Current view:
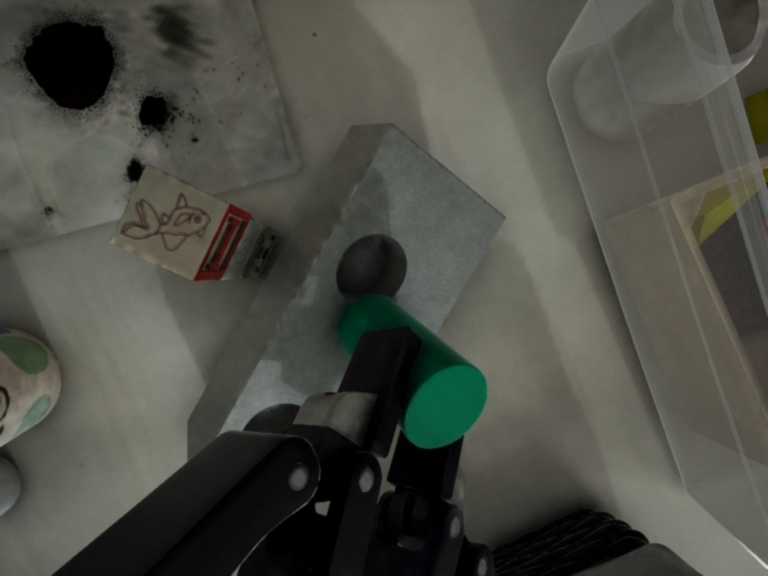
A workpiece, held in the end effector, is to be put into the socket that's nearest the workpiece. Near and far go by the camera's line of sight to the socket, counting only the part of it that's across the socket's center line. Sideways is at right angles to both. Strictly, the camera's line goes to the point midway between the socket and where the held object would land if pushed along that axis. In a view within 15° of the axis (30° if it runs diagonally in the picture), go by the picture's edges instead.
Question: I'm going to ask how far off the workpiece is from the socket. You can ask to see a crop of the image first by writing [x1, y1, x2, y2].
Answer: [240, 200, 520, 480]
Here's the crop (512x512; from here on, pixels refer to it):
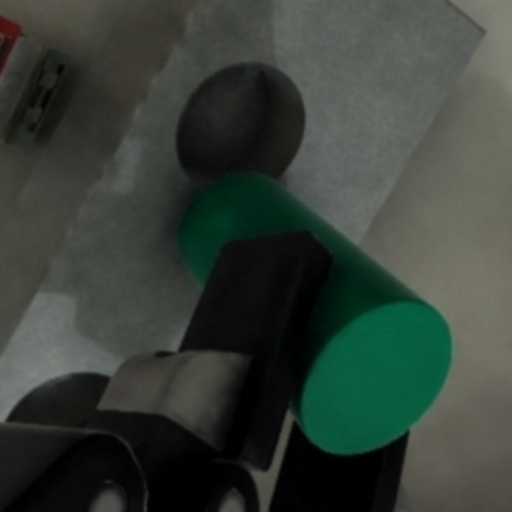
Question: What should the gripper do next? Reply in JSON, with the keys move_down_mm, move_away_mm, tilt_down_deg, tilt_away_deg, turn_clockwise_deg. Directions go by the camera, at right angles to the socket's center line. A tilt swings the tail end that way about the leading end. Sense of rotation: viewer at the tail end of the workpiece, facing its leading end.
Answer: {"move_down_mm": -17.5, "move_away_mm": -14.7, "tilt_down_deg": -1, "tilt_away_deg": 1, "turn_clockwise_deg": 0}
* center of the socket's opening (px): (243,131)
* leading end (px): (236,229)
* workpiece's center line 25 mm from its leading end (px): (283,281)
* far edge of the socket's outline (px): (286,172)
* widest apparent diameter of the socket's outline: 143 px
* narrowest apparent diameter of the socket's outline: 120 px
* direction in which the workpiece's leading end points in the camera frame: [-0.41, -0.34, 0.85]
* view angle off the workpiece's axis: 33.9°
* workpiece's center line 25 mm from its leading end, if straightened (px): (285,279)
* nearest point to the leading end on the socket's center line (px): (246,134)
